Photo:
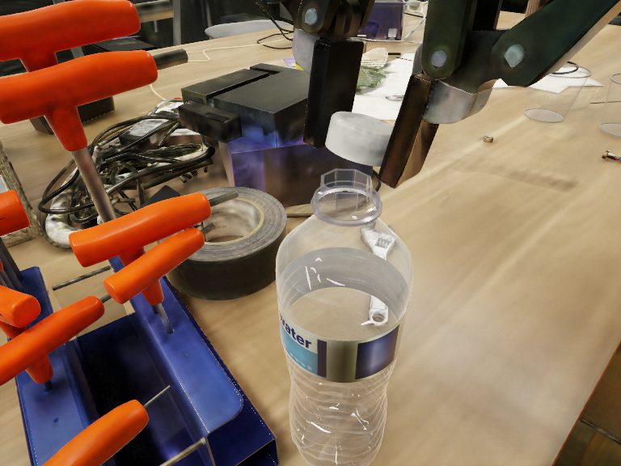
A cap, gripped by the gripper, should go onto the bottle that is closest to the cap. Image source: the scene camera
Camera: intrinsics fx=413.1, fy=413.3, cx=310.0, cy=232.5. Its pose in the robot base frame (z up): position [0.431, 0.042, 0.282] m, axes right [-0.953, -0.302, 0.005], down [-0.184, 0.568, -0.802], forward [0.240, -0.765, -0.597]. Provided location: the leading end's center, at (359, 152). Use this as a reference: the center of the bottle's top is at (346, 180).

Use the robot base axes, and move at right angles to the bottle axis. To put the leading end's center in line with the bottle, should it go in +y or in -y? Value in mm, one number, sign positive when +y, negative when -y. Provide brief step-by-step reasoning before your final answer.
Move right ≈ -4.2 mm, along [-0.98, -0.19, 0.00]
Move away from the camera ≈ 2.5 mm, along [0.19, -0.98, 0.00]
y: -4.2 × -0.19 + 2.5 × -0.98 = -1.7 mm
Answer: -1.7

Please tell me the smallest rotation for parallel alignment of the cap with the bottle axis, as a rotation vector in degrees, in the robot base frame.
[-11, 11, 0]

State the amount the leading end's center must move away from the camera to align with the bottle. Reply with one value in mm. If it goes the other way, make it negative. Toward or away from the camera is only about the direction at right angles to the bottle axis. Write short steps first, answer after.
Leading end at (359, 152), bottle at (346, 180)
Gap along the axis ≈ 13.9 mm
Pushed straight on, it lands at (356, 184)
Its miss has a component of 3.2 px towards the camera
Scale that way ≈ 1.26 px/mm
Offset = 3.2 / 1.26 = 2.5 mm
Answer: +2.5

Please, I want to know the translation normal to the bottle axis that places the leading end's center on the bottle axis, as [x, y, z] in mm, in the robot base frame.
[4.6, -1.7, 0.0]

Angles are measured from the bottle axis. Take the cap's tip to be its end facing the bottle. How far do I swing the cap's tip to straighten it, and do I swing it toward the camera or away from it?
9°, away from the camera

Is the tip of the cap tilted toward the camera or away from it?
toward

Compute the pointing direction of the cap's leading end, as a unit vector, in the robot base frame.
[0.19, 0.19, -0.96]

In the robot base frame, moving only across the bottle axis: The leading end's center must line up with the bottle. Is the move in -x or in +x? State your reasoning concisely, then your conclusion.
Move right ≈ -4.2 mm, along [-0.98, -0.19, 0.00]
Move away from the camera ≈ 2.5 mm, along [0.19, -0.98, 0.00]
x: -4.2 × -0.98 + 2.5 × 0.19 = 4.6 mm
Answer: +x

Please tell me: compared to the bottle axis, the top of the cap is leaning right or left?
Right

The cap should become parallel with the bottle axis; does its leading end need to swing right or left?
Right

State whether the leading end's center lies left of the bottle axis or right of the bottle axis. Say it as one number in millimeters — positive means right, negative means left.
+4.2

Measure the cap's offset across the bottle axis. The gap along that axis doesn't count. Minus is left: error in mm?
4.2 mm

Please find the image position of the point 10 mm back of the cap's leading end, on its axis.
(367, 126)

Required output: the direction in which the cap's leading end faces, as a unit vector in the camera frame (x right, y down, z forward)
[-0.24, 0.85, 0.48]

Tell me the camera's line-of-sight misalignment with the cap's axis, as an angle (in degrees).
74

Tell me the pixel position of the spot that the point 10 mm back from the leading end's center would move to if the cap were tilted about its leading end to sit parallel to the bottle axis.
(361, 126)
